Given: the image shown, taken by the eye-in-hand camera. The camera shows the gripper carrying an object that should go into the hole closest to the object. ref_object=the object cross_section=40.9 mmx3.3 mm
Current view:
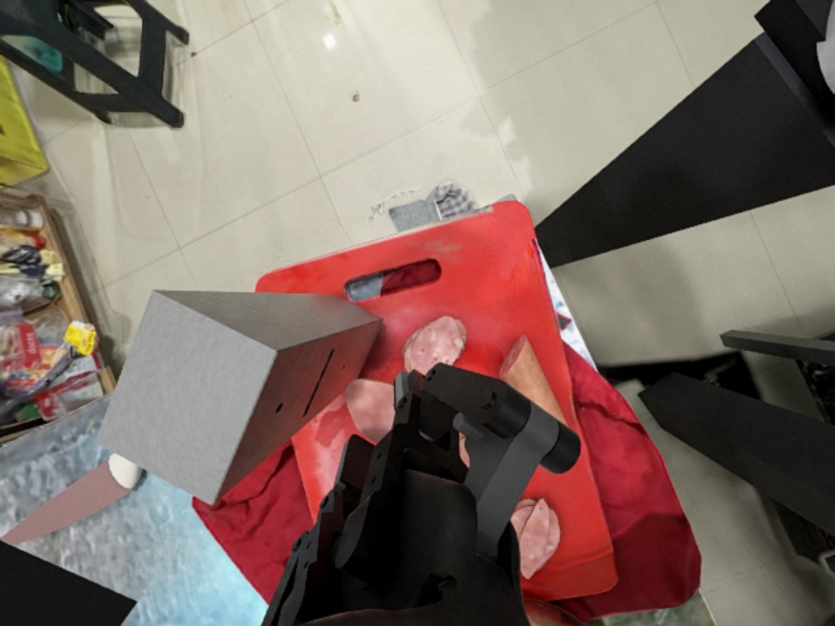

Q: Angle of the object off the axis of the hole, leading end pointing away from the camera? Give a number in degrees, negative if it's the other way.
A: 1
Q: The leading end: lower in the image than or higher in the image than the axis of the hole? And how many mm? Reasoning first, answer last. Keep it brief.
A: Leading end at (346, 386), hole at (318, 383)
Gap along the axis ≈ 15.1 mm
Pushed straight in, it lands at (323, 374)
Its miss has a component of 9.4 px up in the image
Scale that way ≈ 1.86 px/mm
Offset = 9.4 / 1.86 = 5.1 mm
Final answer: higher, 5.1 mm
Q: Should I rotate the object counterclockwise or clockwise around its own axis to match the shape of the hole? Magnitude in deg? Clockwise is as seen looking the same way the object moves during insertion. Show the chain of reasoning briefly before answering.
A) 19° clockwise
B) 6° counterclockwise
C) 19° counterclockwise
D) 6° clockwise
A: Across its leading end, its midline runs from (342, 395) to (352, 377)
Matched to the hole, that would run from (339, 397) to (354, 375)
So it's rolled about 19° counterclockwise
Final answer: A
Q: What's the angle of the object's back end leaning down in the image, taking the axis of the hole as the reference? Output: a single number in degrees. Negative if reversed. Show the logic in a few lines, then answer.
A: Leading end at (346, 386)
20 mm back along its center line: (375, 407)
If it were straight, that would be at (378, 402)
The difference has a component of 6.6 px down in the image
At about 1.88 px/mm, that's 6.6 / 1.88 = 3.5 mm
Its back end leans asin(3.5 / 20) = 10° that way, so its leading end points up in the image
Final answer: 10
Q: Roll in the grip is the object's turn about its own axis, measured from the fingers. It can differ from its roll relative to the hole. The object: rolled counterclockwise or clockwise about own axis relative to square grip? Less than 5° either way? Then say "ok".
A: counterclockwise
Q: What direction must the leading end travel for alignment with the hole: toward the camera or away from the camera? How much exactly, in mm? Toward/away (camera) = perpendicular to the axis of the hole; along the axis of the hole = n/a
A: Unclear from this view: probably between 12.0 mm toward and 1.0 mm away. I'd look again from closer, or from another side.
